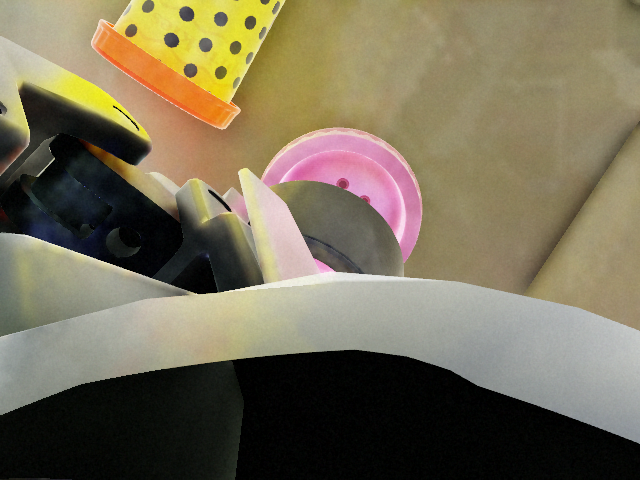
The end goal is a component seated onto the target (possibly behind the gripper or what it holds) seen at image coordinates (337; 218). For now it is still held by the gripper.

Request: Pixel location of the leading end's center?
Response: (313, 262)

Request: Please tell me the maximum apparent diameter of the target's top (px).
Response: 167 px

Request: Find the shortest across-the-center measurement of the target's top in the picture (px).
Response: 160 px

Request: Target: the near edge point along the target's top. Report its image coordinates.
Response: (351, 135)

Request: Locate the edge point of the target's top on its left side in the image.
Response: (254, 205)

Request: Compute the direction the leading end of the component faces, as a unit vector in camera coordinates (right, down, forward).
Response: [0.24, -0.47, 0.85]

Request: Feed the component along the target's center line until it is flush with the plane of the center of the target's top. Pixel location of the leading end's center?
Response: (321, 225)

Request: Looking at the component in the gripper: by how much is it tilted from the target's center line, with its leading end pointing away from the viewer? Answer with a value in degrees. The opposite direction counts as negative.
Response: -12.3

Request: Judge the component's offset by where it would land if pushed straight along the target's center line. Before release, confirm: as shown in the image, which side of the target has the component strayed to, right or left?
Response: Left

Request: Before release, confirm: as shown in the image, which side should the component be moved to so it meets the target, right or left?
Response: Right

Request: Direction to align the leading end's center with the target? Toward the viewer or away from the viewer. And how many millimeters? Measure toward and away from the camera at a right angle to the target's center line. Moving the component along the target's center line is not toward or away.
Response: toward, 3.0 mm

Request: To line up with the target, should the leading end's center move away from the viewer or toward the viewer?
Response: toward

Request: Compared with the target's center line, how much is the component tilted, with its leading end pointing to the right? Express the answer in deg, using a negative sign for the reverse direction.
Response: 9.0

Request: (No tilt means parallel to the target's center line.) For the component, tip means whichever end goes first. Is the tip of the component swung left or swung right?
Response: It's swung right.

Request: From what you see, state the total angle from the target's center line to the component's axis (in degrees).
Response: 15.2 deg
